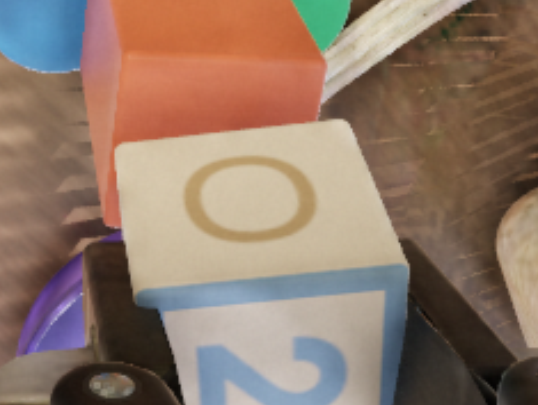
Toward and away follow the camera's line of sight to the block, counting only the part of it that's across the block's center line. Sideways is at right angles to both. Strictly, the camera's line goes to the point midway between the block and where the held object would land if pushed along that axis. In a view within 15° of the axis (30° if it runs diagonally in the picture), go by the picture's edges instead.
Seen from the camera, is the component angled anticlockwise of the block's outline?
Yes

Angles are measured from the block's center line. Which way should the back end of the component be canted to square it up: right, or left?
It should be canted right.

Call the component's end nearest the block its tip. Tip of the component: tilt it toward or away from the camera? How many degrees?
Away, 6°

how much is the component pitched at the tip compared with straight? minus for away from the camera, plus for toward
+6°

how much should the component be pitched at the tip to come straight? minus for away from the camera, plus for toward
-6°

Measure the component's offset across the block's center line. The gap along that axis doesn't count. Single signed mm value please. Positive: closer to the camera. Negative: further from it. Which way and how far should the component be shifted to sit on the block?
3

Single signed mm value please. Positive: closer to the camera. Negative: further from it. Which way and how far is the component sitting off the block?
-3
